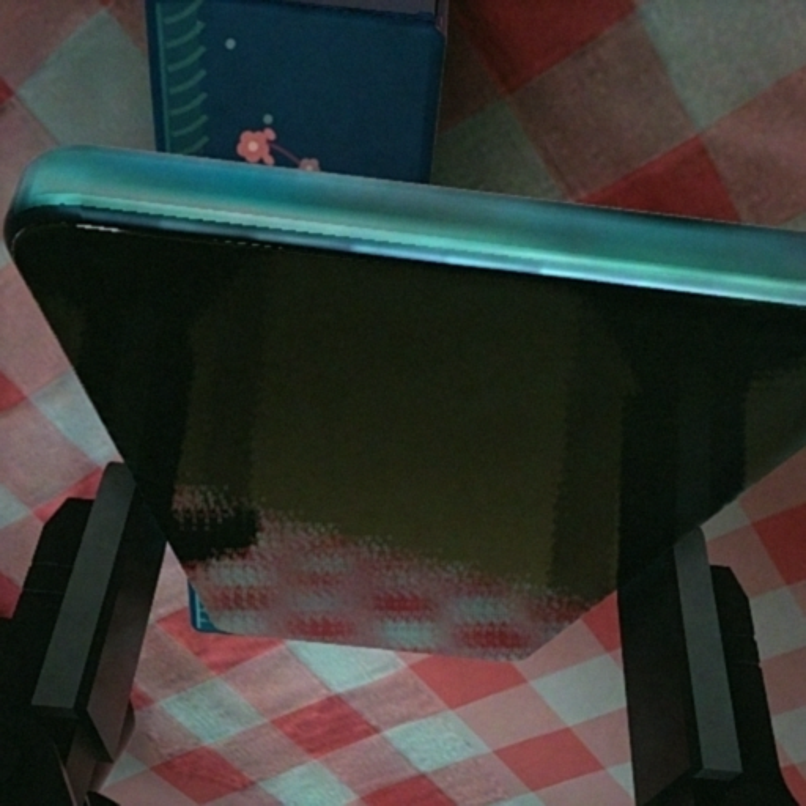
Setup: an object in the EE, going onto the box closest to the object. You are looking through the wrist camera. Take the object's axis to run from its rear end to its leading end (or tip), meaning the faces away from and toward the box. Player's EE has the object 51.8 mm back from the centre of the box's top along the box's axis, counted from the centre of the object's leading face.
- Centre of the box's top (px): x=288, y=399
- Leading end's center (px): x=401, y=510
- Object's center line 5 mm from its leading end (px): x=399, y=541
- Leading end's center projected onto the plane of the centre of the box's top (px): x=413, y=338

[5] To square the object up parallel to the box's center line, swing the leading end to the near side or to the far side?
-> Far side

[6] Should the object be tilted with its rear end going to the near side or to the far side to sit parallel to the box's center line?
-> Near side

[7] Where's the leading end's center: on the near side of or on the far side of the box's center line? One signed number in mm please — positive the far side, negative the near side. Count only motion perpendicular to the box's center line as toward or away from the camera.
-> -20.3

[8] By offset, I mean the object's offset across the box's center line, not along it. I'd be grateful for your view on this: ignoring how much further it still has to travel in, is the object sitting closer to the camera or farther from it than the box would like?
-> closer

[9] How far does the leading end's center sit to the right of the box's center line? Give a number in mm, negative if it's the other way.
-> 23.7

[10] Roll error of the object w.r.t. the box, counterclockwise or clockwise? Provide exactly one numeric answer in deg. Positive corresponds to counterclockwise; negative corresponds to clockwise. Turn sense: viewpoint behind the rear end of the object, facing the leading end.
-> -2

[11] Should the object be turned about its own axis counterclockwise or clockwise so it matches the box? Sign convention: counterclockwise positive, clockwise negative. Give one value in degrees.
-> 2
